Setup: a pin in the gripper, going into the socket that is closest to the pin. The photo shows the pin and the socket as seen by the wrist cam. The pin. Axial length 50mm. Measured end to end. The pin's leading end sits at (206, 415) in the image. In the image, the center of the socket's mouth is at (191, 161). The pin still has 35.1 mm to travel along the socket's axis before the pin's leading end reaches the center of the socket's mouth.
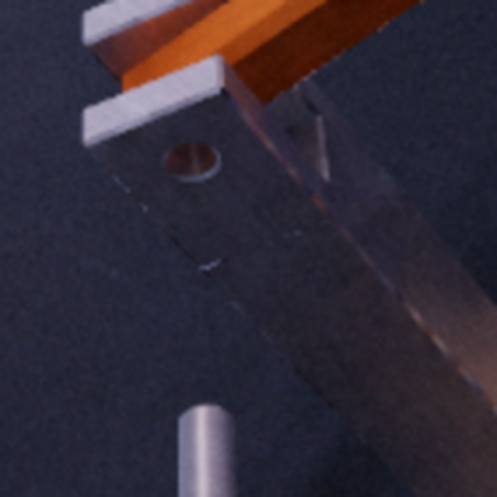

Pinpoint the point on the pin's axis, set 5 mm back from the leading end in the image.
(207, 456)
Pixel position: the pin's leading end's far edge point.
(207, 432)
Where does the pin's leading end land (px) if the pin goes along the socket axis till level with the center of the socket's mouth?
(194, 157)
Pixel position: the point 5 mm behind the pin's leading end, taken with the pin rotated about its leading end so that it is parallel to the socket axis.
(208, 457)
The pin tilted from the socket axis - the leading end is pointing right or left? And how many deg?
1 degree right
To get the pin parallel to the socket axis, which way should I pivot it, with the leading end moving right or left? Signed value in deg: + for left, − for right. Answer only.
+1
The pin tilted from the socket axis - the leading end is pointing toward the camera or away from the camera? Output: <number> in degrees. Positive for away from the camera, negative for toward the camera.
+3
